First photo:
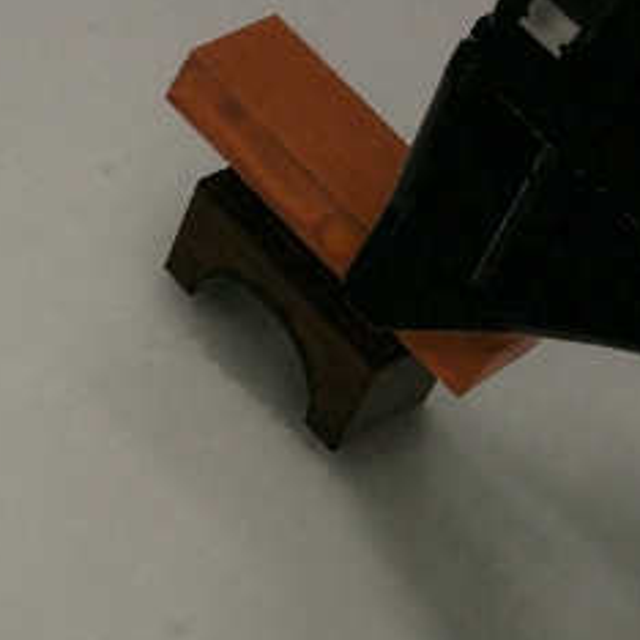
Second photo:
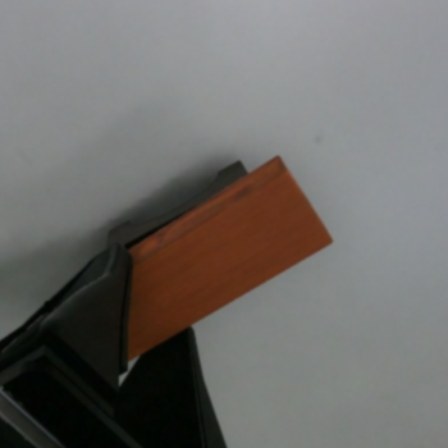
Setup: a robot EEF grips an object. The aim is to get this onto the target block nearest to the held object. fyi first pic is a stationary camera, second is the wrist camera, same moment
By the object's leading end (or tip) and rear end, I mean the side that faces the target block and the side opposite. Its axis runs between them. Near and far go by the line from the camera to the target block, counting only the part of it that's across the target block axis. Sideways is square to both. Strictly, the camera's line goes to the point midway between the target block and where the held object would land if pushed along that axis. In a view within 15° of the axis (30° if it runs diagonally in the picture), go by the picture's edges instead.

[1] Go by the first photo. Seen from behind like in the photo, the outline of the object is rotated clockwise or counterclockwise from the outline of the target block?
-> counterclockwise

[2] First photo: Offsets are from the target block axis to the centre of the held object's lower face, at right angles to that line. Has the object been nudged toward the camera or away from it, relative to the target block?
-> Toward it

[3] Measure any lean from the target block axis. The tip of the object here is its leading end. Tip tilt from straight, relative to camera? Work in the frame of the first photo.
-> 5° toward the camera.

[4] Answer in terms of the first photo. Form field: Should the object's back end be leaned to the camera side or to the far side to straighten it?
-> The back end should be leaned 5° to the camera side.

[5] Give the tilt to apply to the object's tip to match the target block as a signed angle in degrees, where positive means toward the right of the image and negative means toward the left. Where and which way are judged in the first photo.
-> +8°
